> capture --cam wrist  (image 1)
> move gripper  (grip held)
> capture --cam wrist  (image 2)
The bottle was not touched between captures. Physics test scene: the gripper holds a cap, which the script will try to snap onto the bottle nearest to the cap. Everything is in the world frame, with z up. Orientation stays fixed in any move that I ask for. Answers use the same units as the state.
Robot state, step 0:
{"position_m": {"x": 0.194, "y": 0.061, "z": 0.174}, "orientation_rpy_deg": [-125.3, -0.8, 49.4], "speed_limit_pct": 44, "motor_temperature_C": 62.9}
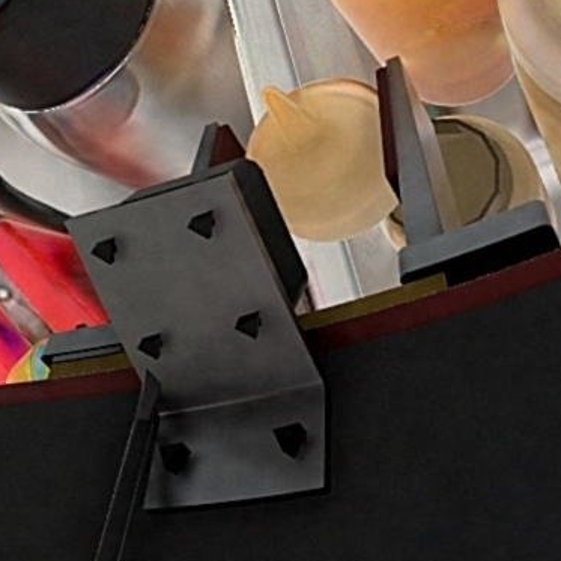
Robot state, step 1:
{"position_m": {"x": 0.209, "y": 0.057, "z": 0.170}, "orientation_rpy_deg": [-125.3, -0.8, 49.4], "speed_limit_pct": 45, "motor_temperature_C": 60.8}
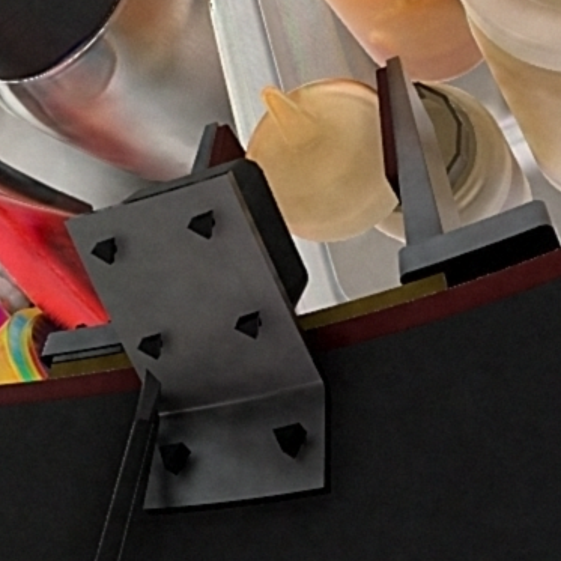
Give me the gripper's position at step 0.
{"x": 0.194, "y": 0.061, "z": 0.174}

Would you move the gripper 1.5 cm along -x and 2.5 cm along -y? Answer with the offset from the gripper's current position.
{"x": -0.015, "y": -0.025, "z": 0.000}
